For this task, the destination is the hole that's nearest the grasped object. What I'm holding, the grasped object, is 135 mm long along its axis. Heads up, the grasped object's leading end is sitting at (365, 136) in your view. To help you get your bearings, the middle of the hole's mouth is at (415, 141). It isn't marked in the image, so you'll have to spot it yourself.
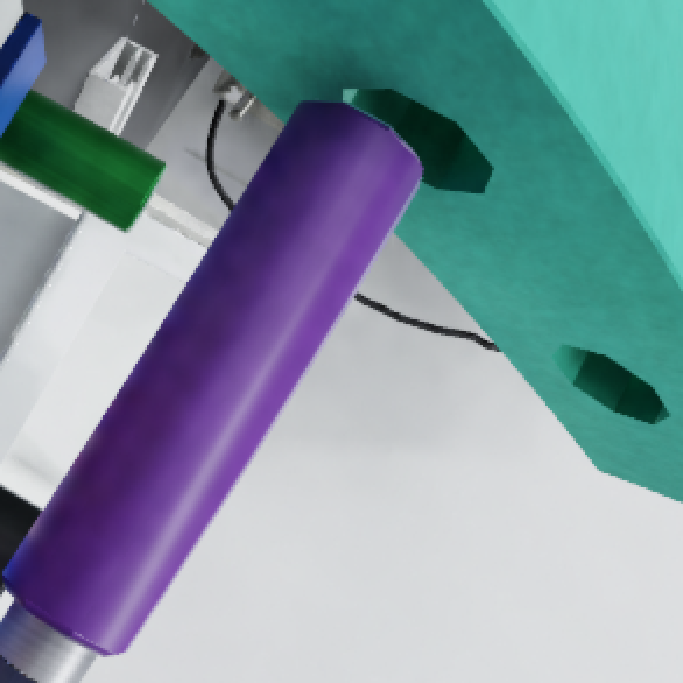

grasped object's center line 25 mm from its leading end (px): (272, 289)
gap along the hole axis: 2.4 mm
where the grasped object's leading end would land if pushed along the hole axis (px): (373, 122)

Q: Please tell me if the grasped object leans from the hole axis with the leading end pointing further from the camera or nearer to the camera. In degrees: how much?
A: 2° nearer
